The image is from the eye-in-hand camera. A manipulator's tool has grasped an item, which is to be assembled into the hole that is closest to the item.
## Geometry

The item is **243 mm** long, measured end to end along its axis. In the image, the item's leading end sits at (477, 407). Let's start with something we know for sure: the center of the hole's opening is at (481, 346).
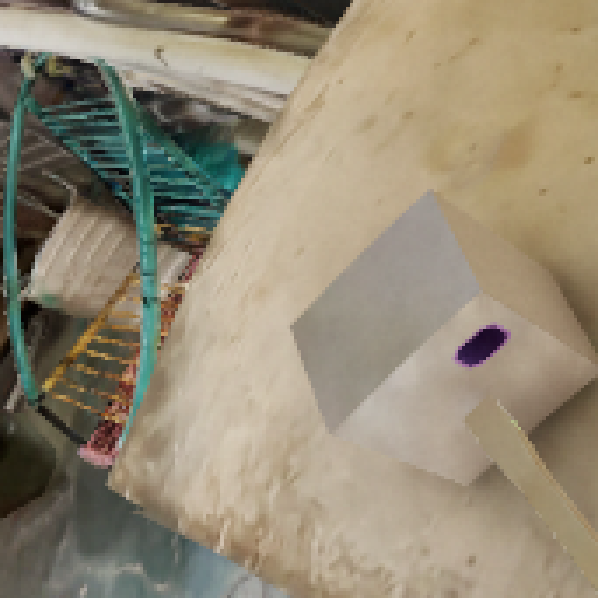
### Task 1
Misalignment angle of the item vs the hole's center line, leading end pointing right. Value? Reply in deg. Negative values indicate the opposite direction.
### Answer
-8.3

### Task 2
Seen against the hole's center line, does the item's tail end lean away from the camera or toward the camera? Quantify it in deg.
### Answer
Toward, 2.1°

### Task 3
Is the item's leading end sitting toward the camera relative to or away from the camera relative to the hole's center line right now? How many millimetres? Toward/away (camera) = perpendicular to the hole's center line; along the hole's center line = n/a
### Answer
Away, 1.1 mm

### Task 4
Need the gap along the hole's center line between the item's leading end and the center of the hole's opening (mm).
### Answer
14.4 mm

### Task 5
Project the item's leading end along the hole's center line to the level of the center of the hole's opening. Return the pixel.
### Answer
(456, 363)

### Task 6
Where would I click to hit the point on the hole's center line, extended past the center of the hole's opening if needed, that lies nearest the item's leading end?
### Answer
(503, 389)
